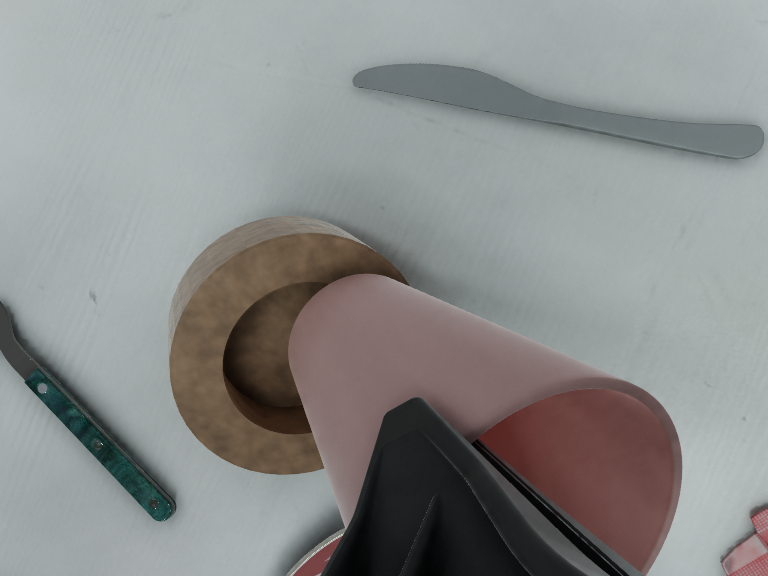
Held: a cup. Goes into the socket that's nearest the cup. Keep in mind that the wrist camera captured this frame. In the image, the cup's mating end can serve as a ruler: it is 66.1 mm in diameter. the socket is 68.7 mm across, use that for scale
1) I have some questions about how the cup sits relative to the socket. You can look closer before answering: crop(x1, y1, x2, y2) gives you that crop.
crop(170, 160, 560, 550)
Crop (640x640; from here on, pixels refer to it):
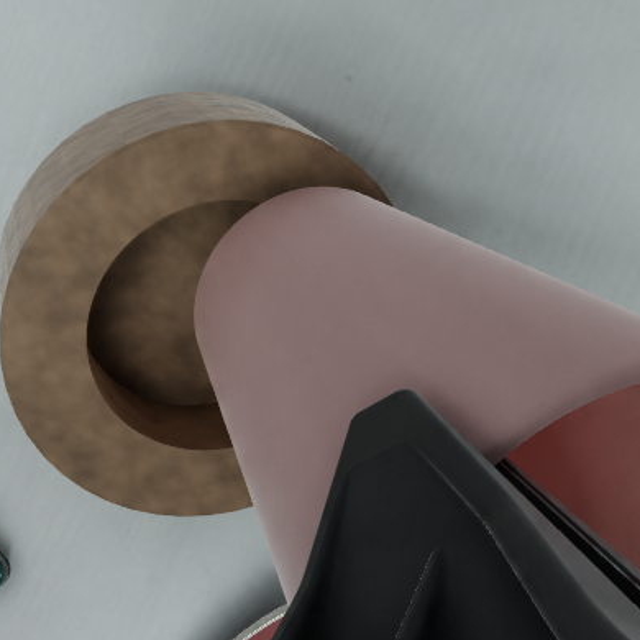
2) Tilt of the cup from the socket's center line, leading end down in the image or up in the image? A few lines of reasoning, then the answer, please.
Leading end at (307, 297)
30 mm back along its center line: (354, 347)
If it were straight, that would be at (347, 343)
The difference has a component of 4.9 px down in the image
At about 3.97 px/mm, that's 4.9 / 3.97 = 1.2 mm
Its tail end leans asin(1.2 / 30) = 2° that way, so its leading end points up in the image
Answer: up
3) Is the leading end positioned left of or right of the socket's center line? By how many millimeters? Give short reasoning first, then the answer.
Leading end at (307, 297), socket at (224, 329)
Gap along the axis ≈ 4.2 mm
Pushed straight in, it lands at (302, 291)
Its miss has a component of 79.8 px right
Scale that way ≈ 3.77 px/mm
Offset = 79.8 / 3.77 = 21.2 mm
Answer: right, 21.2 mm
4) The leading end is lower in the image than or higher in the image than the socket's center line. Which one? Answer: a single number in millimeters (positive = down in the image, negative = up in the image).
-7.4
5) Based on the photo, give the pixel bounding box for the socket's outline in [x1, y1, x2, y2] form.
[86, 200, 349, 450]
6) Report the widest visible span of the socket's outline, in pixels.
272 px
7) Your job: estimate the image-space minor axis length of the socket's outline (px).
240 px
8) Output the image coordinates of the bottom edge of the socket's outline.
(229, 448)
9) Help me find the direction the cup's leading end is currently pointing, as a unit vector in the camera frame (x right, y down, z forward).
[-0.40, -0.31, 0.87]
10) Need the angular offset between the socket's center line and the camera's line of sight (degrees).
26 degrees
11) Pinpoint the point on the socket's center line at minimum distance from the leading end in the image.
(228, 335)
